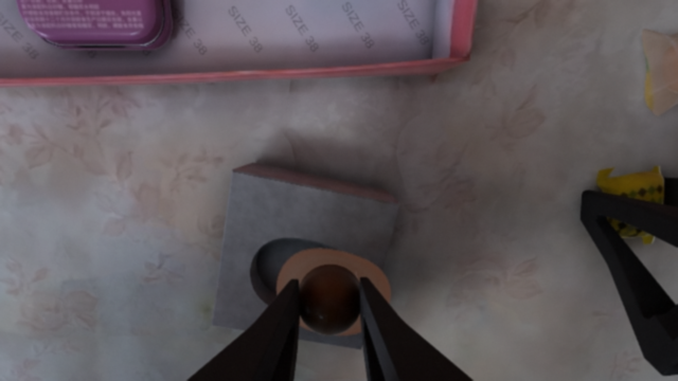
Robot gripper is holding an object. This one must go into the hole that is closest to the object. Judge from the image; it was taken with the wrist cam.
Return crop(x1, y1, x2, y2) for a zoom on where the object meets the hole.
crop(170, 121, 430, 381)
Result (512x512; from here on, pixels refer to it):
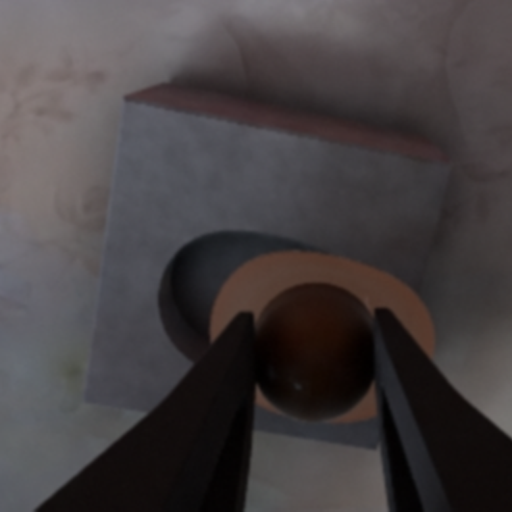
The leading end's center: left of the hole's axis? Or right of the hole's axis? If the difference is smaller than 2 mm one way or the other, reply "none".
Right
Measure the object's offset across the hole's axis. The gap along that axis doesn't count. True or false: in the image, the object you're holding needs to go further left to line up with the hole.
True
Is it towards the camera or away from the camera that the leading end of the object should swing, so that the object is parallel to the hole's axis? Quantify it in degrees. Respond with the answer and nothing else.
Towards, 4.5°
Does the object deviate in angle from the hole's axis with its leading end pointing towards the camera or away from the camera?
Away
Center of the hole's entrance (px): (265, 308)
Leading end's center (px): (323, 334)
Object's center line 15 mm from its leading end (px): (323, 373)
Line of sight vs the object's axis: 28.4°
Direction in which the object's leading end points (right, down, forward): [-0.02, -0.13, 0.99]
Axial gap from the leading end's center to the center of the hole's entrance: 10.4 mm
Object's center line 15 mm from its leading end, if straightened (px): (324, 379)
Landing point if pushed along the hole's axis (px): (323, 309)
